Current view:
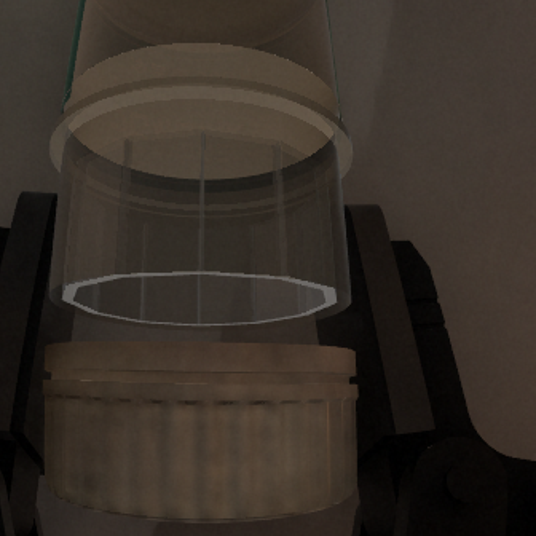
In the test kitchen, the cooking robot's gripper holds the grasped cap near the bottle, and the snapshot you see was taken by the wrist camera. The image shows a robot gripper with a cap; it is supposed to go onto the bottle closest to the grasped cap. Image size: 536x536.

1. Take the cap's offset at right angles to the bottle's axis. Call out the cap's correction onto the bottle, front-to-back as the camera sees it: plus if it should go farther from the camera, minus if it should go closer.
-5 mm
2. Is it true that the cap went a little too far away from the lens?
Yes
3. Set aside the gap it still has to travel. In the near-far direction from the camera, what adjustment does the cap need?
Move it nearer the camera.
